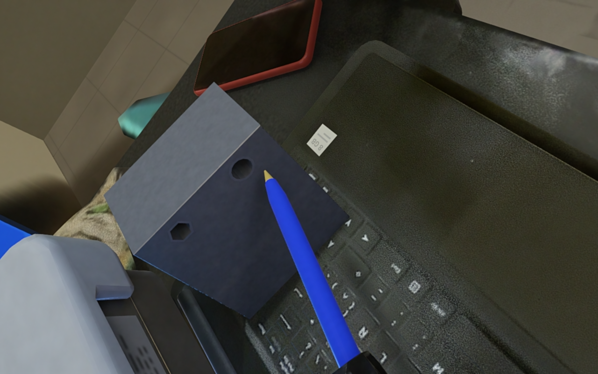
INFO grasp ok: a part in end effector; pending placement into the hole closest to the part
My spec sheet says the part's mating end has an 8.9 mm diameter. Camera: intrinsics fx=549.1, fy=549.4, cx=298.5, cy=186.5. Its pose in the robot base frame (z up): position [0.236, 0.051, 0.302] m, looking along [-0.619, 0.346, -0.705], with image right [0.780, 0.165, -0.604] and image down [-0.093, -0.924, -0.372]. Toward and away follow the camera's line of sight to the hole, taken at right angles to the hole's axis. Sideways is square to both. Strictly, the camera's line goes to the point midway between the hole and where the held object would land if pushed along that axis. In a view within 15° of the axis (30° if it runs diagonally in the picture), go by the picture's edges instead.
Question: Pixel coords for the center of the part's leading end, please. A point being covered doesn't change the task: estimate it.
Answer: (265, 171)

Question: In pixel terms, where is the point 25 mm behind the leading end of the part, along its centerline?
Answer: (279, 202)

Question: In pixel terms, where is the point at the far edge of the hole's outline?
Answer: (248, 175)

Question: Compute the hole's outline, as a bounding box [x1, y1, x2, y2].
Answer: [231, 158, 252, 179]

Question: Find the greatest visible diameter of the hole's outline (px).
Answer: 23

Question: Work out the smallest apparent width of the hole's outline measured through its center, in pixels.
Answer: 18

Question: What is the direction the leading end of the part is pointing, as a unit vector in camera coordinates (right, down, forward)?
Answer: [-0.30, -0.61, 0.73]

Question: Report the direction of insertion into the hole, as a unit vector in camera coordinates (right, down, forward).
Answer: [-0.51, -0.50, 0.70]

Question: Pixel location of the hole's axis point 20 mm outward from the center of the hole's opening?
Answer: (260, 189)

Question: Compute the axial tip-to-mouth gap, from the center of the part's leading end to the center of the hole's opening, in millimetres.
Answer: 10.3

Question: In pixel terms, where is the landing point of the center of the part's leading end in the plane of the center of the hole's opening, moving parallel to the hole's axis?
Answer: (255, 161)

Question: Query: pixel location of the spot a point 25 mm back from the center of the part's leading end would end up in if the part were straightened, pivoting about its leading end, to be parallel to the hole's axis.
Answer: (289, 197)

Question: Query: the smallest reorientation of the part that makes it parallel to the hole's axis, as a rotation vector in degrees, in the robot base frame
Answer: [4, 5, 12]

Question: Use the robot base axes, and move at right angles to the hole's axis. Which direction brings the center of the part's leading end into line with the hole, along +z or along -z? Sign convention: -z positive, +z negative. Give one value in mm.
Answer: -4.0

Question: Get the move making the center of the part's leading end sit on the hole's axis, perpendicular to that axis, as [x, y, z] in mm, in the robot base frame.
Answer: [-4.4, -5.5, 4.0]

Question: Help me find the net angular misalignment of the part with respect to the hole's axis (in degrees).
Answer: 13

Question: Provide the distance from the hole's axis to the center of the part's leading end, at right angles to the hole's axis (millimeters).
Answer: 8.1
